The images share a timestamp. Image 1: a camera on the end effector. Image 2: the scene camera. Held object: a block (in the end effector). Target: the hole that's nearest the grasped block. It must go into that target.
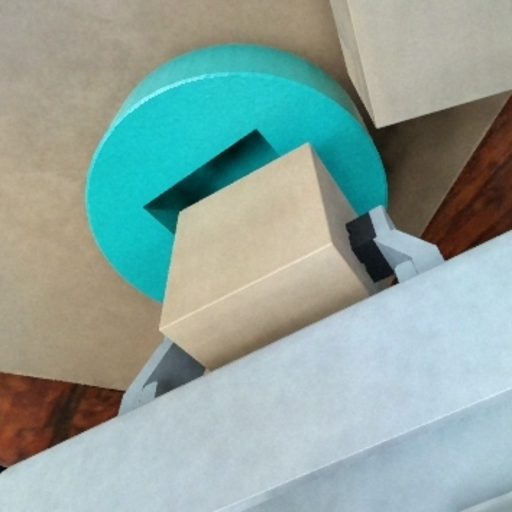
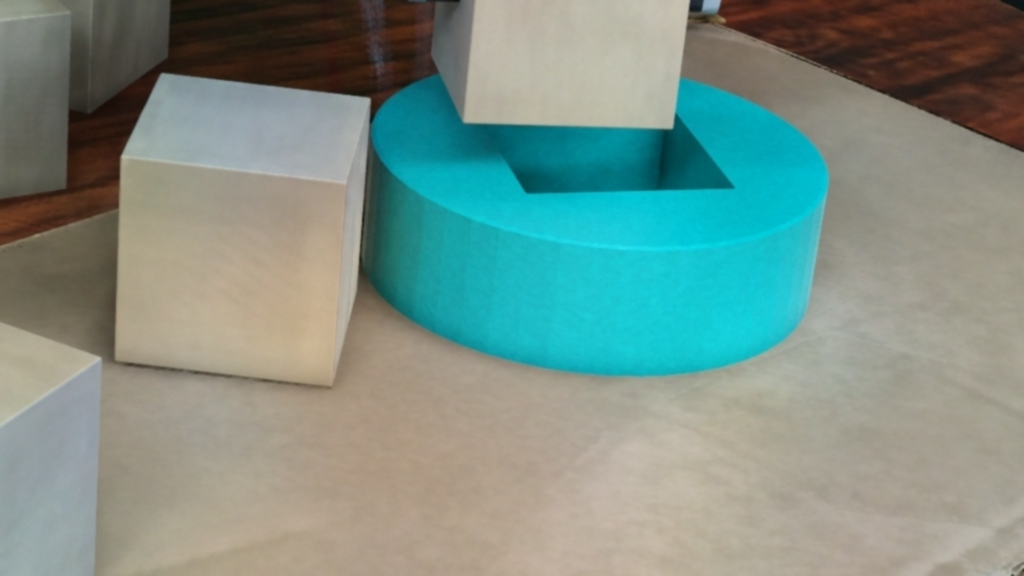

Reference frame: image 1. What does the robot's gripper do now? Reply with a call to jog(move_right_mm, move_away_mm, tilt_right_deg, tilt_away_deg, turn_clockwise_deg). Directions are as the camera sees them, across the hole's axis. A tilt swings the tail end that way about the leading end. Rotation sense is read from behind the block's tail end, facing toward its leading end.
jog(-16.1, 4.8, -1, -3, -5)
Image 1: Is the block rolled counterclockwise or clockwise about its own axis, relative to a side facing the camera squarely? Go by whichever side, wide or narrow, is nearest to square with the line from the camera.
Counterclockwise
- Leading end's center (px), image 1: (280, 224)
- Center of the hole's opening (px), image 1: (243, 214)
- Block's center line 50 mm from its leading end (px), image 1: (291, 318)
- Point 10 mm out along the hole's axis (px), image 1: (242, 227)
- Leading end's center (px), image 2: (548, 92)
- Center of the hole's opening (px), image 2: (600, 146)
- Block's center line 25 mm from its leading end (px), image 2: (557, 9)
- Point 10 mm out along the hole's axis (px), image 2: (604, 115)
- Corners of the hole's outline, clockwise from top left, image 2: (471, 106), (668, 103), (735, 188), (525, 193)
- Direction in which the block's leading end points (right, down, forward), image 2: [-0.10, 0.92, 0.39]
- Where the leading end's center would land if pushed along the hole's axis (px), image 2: (543, 139)
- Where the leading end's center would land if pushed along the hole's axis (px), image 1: (278, 204)
